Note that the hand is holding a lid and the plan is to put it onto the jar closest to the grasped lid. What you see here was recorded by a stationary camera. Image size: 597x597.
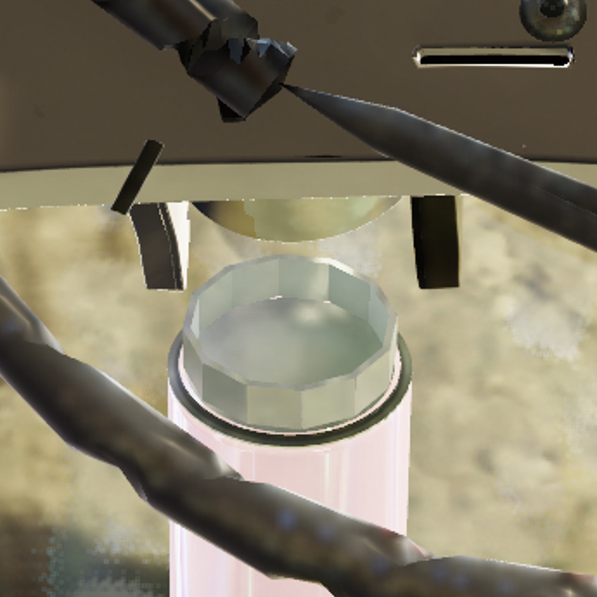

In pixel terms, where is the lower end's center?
(299, 147)
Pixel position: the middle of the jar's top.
(289, 321)
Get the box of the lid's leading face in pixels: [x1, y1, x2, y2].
[172, 53, 426, 243]
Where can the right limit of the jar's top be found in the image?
(397, 322)
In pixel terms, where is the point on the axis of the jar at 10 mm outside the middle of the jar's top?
(290, 276)
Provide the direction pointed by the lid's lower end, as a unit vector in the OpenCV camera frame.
[0.07, 0.61, 0.79]
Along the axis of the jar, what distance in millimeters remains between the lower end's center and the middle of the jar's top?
36.6 mm
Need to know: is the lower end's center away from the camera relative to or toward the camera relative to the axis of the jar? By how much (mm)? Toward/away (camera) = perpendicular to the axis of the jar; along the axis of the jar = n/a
Away, 2.0 mm
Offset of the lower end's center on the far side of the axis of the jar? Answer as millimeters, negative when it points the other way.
2.0
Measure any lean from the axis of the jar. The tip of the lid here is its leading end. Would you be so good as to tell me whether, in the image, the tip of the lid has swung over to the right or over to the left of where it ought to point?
It has swung 4.9° over to the right.
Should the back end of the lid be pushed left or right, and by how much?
Right, 4.9°
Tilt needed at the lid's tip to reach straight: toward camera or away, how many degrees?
Toward, 10.2°
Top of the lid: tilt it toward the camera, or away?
Away
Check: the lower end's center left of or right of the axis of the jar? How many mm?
Right, 1.3 mm
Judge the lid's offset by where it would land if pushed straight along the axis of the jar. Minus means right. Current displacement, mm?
-1.3 mm
